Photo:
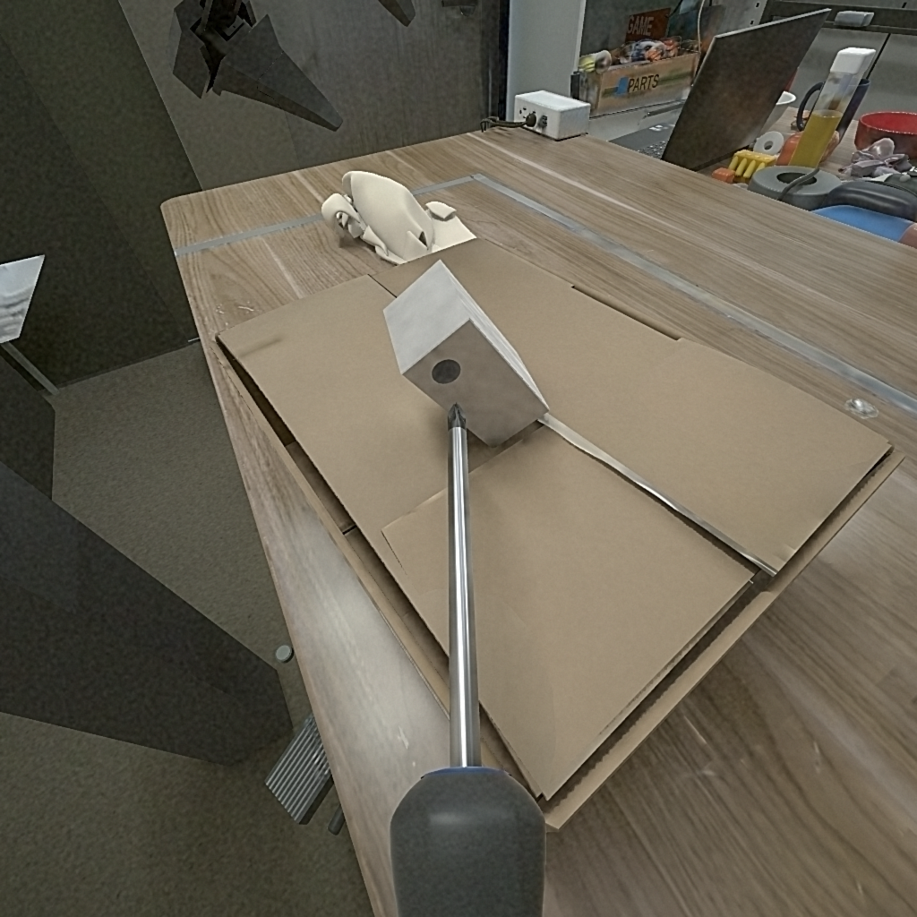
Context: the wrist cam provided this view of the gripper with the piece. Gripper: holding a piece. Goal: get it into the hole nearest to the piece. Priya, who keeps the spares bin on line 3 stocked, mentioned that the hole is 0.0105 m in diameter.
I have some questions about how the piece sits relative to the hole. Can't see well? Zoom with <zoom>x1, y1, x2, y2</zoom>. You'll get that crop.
<zoom>390, 340, 520, 470</zoom>
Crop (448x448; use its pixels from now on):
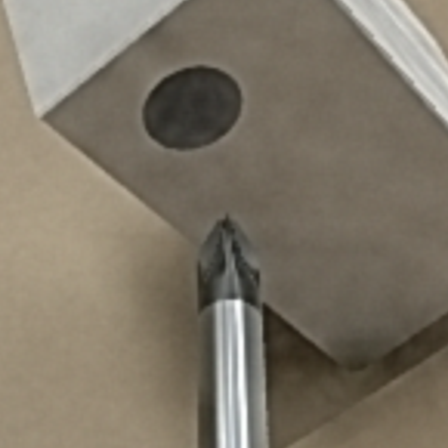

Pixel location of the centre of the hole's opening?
(192, 109)

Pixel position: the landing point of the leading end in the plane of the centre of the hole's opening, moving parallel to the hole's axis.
(195, 138)

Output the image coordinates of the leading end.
(227, 221)

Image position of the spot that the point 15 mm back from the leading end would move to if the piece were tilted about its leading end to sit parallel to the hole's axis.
(267, 328)

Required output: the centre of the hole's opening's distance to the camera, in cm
15.8 cm

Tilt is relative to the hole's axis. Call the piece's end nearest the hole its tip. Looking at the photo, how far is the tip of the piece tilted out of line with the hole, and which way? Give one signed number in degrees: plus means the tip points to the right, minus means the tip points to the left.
13°

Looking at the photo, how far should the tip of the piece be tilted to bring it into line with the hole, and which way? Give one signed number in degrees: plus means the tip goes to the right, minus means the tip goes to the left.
-13°

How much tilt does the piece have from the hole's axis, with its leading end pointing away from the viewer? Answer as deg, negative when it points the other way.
4

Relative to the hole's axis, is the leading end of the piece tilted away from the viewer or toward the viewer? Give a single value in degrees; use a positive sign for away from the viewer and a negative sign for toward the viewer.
4

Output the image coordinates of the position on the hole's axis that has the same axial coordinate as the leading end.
(225, 191)

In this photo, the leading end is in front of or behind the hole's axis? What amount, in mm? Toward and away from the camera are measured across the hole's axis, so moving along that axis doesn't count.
behind, 4 mm

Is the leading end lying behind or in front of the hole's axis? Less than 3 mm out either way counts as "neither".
behind

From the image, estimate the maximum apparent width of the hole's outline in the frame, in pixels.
103 px

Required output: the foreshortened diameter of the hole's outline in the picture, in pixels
80 px

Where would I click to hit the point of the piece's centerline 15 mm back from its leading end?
(229, 330)

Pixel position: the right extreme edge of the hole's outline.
(241, 90)

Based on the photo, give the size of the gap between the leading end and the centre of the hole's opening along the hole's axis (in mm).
13 mm
